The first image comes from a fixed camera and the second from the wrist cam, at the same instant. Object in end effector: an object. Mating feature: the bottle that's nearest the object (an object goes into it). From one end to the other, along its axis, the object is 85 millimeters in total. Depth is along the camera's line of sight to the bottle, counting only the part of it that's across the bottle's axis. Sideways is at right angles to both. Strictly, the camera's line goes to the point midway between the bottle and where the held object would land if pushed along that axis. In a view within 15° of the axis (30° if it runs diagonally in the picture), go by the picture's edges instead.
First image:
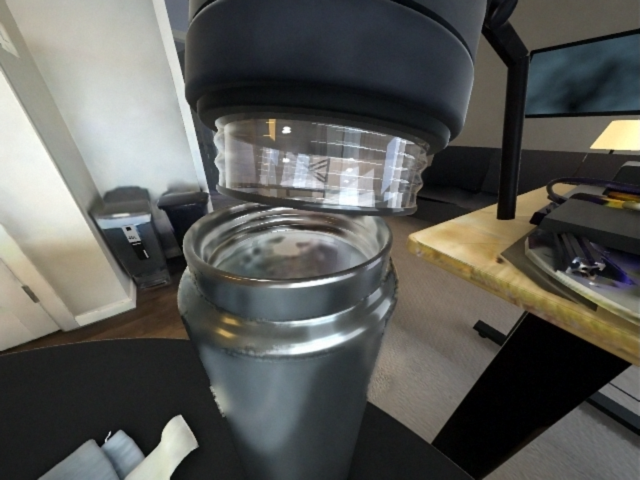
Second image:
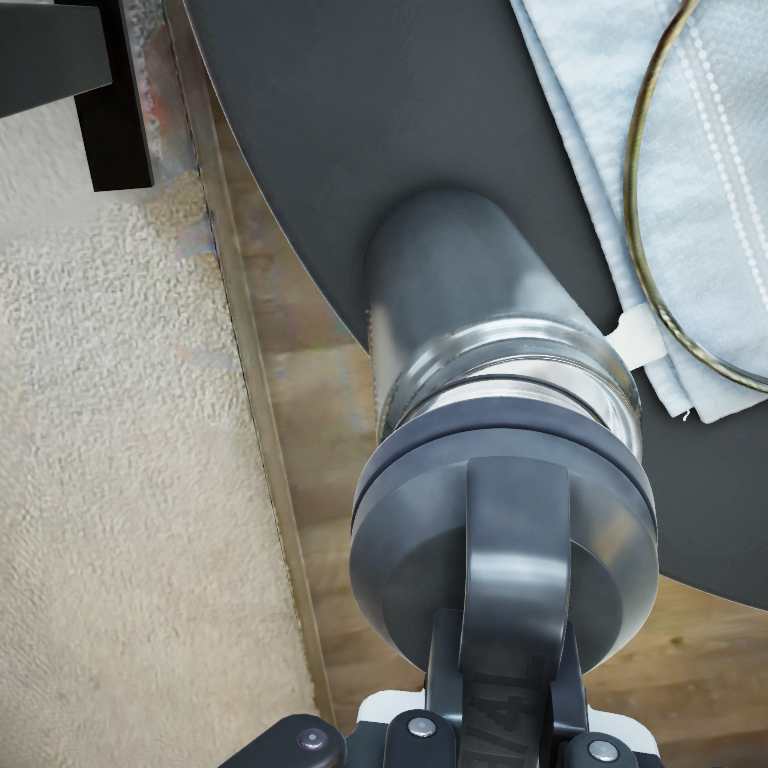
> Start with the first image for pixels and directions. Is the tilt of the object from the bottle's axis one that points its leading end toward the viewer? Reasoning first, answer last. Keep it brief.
If it were straight, the object would be seen about 74° from end-on
It's seen about 85° from end-on
Its back end leans 85 - 74 = 11° away from the viewer, so its leading end points toward the viewer
=> yes
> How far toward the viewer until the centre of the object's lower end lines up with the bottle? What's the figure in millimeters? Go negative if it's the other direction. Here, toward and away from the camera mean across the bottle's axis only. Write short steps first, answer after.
The first image: leading end at (318, 198), bottle at (294, 221)
The second image: leading end at (500, 472), bottle at (521, 467)
Let g be the gap along the axis, d the offset away from the first image's camera, and s the offset to the right in the first image
s ≈ 9.2 mm
In the first image it looks 8.5 mm out along the axis: 0.92 g + 0.38 d - 0.02 s = 8.5
In the second image it looks -6.1 mm across the axis (right is positive): -0.77 d - 0.64 s = -6.1
Solving: g = 9.3 mm, d = 0.3 mm
=> 0.3
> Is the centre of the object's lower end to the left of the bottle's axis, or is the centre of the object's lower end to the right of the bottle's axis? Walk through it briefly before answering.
Leading end at (318, 198), bottle at (294, 221)
Gap along the axis ≈ 9.3 mm
Pushed straight in, it lands at (317, 221)
Its miss has a component of 23.4 px to the right
Scale that way ≈ 2.56 px/mm
Offset = 23.4 / 2.56 = 9.1 mm
=> right
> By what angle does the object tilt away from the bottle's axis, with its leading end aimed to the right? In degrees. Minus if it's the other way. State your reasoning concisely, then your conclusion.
Leading end at (318, 198)
50 mm back along its center line: (337, 30)
If it were straight, that would be at (323, 6)
The difference has a component of 17.1 px to the right
At about 3.59 px/mm, that's 17.1 / 3.59 = 4.8 mm
Its back end leans asin(4.8 / 50) = 6° that way, so its leading end points to the left
=> -6
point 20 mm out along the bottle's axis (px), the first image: (292, 167)
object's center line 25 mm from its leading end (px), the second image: (500, 528)
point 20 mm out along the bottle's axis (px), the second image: (535, 502)
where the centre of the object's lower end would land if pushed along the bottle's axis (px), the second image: (494, 456)
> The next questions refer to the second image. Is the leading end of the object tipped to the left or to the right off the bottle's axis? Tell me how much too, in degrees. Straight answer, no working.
12° right
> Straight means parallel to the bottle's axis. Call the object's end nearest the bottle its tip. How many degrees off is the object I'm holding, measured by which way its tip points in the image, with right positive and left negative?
12°
